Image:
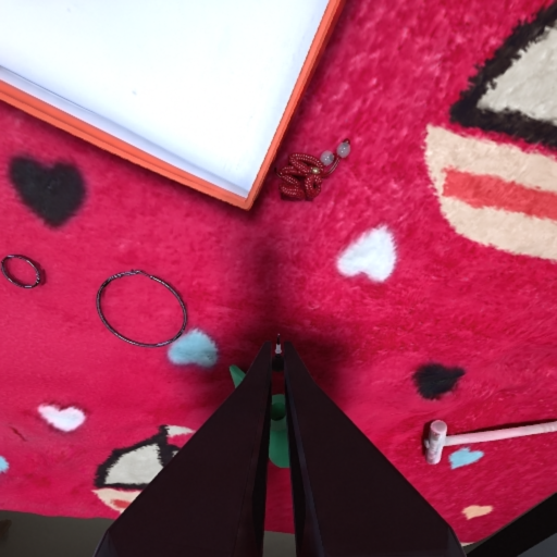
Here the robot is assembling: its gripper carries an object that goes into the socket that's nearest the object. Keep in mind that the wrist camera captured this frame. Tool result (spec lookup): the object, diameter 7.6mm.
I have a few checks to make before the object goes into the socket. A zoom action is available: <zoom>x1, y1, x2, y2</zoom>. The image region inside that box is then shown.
<zoom>220, 320, 370, 470</zoom>
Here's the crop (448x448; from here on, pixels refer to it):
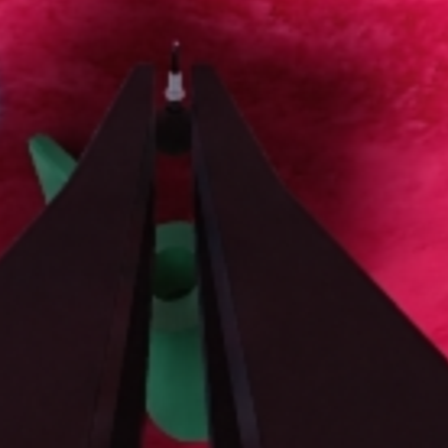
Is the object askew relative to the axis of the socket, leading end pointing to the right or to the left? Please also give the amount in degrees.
Left, 12°
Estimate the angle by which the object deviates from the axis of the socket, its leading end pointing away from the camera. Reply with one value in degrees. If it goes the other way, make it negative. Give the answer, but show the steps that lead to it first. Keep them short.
Leading end at [173, 152]
10 mm back along its center line: [174, 91]
If it were straight, that would be at [163, 102]
The difference has a component of 10.2 px further from the camera
At about 4.56 px/mm, that's 10.2 / 4.56 = 2.2 mm
Its back end leans asin(2.2 / 10) = 13° that way, so its leading end points nearer to the camera
So: -13
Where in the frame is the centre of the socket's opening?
[172, 272]
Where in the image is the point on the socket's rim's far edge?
[167, 247]
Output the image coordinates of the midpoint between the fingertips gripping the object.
[173, 93]
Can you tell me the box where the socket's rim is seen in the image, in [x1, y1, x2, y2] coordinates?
[144, 247, 201, 300]
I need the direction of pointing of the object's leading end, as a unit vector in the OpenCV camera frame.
[-0.02, 0.99, 0.15]
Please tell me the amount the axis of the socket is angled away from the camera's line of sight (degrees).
37°
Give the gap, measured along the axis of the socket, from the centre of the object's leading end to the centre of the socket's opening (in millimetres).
25.8 mm
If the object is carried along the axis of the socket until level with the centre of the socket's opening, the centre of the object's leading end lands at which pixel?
[196, 266]
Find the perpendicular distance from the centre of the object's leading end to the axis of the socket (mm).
4.1 mm
